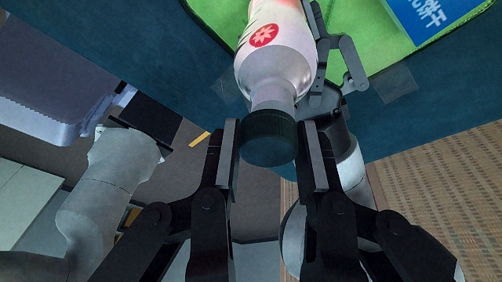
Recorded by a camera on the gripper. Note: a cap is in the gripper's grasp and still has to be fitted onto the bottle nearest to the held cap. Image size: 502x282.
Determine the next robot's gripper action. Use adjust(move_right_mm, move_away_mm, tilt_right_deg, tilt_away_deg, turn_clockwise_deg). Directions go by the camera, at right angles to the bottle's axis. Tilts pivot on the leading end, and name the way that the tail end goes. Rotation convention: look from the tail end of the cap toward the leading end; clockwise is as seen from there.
adjust(2.3, 3.5, -4, -3, 0)

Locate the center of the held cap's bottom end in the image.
x=267, y=128

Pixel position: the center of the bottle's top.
x=272, y=117

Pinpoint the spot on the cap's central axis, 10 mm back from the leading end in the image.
x=268, y=142

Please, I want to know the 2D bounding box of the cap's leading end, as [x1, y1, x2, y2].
[239, 107, 296, 144]

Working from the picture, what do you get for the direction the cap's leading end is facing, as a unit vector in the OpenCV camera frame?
[0.03, -0.81, 0.58]

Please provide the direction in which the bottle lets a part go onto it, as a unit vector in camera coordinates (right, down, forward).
[0.10, -0.78, 0.62]

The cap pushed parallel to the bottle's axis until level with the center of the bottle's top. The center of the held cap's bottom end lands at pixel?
x=268, y=113

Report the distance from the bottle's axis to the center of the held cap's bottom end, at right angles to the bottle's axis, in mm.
4.2 mm
